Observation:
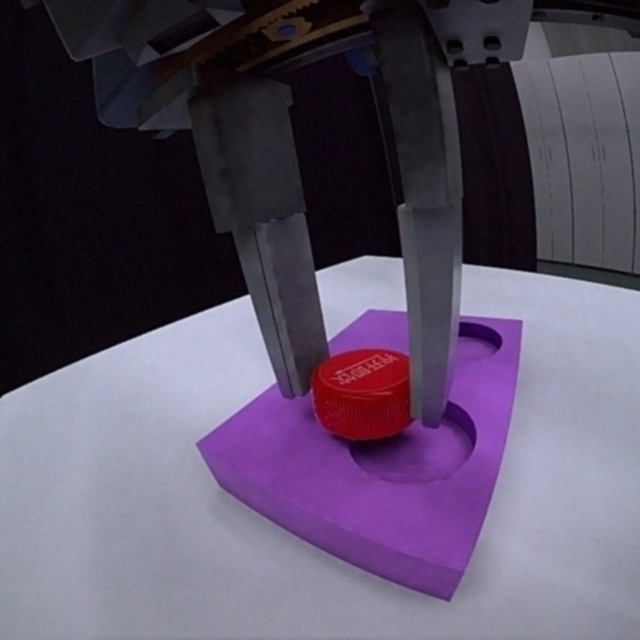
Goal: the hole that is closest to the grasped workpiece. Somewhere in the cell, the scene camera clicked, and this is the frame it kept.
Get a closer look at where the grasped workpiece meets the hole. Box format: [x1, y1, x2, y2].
[220, 170, 580, 530]
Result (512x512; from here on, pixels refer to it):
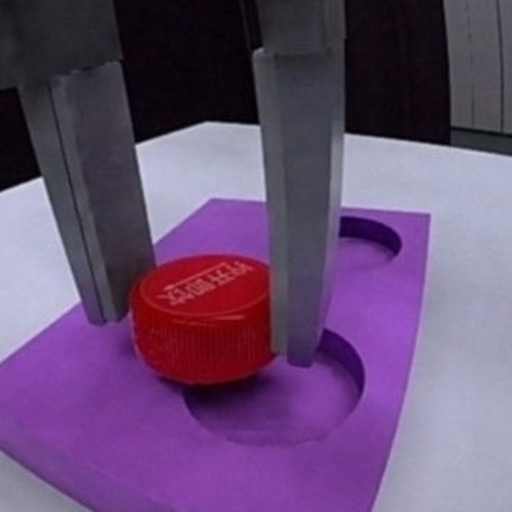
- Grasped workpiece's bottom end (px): (210, 337)
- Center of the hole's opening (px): (273, 374)
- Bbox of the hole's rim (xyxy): [181, 319, 364, 446]
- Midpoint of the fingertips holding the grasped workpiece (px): (207, 312)
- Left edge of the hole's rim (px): (181, 382)
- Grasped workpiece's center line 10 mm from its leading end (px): (207, 293)
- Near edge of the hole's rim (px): (283, 446)
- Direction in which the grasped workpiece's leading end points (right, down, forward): [0.12, 0.95, 0.29]
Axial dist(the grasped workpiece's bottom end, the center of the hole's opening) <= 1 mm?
No
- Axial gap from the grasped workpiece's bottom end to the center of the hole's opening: 5 mm
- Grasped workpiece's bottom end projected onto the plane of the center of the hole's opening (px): (212, 357)
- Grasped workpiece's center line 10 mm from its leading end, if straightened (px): (204, 296)
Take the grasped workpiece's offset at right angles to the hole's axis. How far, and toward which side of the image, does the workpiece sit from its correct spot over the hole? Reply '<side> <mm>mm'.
left 12mm
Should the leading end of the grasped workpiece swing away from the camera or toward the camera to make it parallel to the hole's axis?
Away
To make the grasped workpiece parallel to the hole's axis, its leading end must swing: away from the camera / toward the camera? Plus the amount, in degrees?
5° away
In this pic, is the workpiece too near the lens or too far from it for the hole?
Too far
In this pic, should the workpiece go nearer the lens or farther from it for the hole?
Nearer
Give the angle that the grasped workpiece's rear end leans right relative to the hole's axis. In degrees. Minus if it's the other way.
3
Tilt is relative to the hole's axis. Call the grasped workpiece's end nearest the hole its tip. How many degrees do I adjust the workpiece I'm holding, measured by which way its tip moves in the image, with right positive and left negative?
3°
